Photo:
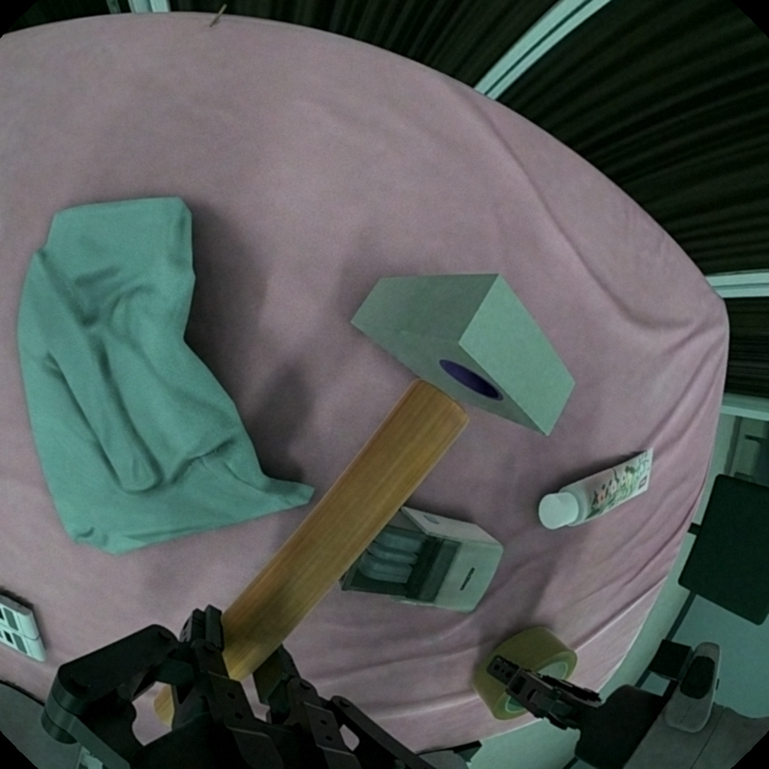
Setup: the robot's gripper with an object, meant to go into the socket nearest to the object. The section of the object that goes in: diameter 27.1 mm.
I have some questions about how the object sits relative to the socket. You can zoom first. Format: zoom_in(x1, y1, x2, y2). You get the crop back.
zoom_in(180, 270, 620, 710)
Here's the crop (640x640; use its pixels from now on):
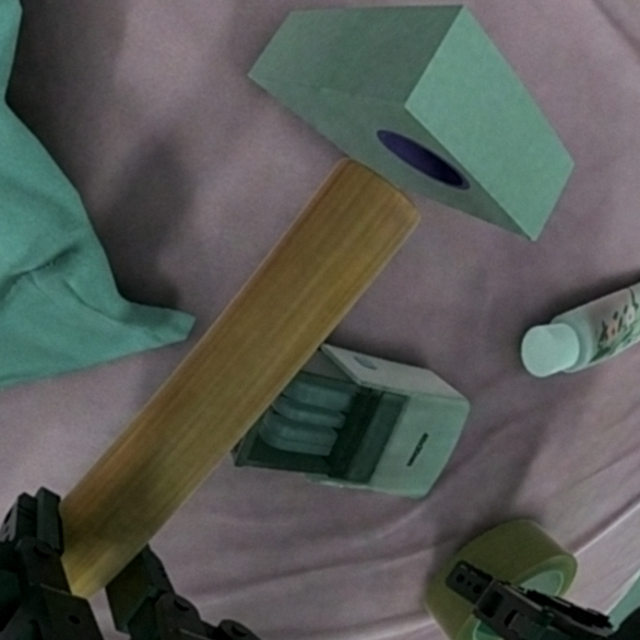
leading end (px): [383, 185]
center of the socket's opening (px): [422, 160]
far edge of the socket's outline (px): [417, 168]
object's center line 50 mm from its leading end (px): [268, 331]
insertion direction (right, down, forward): [0.54, -0.84, 0.09]
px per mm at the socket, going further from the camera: 0.7
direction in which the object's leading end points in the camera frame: [0.62, -0.78, 0.07]
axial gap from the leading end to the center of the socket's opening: 15 mm
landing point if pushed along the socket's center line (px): [411, 140]

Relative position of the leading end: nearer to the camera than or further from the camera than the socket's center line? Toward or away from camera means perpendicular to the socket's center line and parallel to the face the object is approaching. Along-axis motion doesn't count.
nearer
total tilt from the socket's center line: 6 deg
